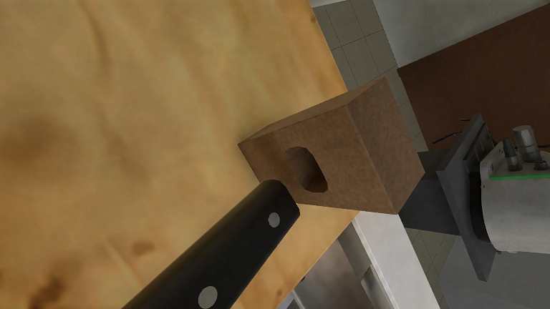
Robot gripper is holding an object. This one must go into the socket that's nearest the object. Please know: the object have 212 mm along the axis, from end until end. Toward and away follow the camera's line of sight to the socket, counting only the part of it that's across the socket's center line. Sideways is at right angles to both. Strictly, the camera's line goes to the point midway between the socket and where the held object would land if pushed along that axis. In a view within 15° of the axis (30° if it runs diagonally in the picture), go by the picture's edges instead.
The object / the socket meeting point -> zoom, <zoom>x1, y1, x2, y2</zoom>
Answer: <zoom>120, 99, 330, 309</zoom>
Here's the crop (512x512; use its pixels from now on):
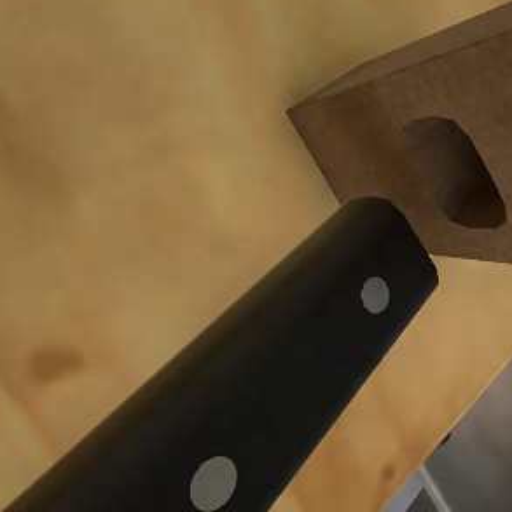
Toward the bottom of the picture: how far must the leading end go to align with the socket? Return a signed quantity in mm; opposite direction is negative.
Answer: -2.3
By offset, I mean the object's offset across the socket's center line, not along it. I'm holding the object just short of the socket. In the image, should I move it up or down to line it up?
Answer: up
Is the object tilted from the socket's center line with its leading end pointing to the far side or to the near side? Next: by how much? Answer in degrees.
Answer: Far side, 12.4°
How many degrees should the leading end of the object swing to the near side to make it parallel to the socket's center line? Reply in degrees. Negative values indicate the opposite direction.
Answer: 12.4
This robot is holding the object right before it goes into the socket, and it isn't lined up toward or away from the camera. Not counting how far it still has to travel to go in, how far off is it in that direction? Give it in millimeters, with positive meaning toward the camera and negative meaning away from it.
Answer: -16.7 mm
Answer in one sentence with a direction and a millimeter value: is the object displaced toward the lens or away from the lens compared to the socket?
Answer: It is displaced 16.7 mm away from the lens.
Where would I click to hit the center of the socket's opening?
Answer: (452,174)
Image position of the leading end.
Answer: (388,244)
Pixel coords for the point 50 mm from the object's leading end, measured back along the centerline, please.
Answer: (224,426)
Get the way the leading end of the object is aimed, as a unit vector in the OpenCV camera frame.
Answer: [0.55, -0.47, 0.69]
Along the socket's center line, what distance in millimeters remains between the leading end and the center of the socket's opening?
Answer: 14.3 mm
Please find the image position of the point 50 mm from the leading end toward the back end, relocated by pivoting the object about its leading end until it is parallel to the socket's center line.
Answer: (198,411)
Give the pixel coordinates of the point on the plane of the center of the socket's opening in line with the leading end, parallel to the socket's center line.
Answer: (429,208)
